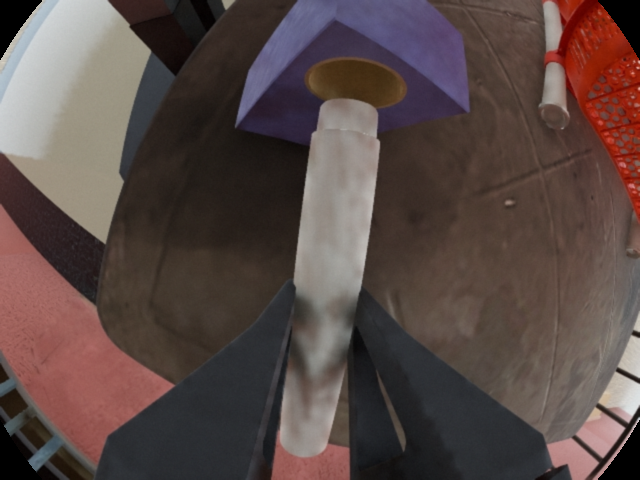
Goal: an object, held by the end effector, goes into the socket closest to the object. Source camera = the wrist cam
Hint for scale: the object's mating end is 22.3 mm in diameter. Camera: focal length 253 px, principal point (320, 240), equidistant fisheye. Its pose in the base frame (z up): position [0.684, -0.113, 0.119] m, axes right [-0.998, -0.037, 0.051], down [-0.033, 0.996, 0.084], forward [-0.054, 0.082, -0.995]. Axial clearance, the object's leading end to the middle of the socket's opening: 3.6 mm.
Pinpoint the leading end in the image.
(349, 108)

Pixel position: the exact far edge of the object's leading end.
(348, 117)

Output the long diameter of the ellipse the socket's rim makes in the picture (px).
94

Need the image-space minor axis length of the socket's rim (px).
46

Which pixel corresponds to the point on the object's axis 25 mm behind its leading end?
(340, 182)

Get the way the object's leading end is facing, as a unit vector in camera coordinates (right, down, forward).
[0.12, -0.98, -0.17]

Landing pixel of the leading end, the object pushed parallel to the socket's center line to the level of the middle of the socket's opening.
(350, 99)

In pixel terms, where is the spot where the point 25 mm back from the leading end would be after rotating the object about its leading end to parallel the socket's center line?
(340, 181)

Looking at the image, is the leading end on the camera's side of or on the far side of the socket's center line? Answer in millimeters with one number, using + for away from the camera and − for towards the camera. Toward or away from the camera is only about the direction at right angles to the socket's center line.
9

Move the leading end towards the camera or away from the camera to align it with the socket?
Towards

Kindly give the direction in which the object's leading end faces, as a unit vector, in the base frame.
[-0.08, -0.99, 0.09]

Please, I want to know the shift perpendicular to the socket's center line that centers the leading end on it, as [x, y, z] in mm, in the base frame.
[0.0, 0.0, 9.0]

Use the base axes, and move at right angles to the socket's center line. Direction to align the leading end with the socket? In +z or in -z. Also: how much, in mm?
9 mm +z

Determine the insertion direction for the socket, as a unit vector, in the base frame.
[-0.10, -1.00, 0.00]

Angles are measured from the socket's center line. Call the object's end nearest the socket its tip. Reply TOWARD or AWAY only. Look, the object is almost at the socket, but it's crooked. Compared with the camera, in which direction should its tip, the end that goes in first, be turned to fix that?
AWAY

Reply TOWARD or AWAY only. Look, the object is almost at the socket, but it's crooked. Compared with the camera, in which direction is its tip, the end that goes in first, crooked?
TOWARD
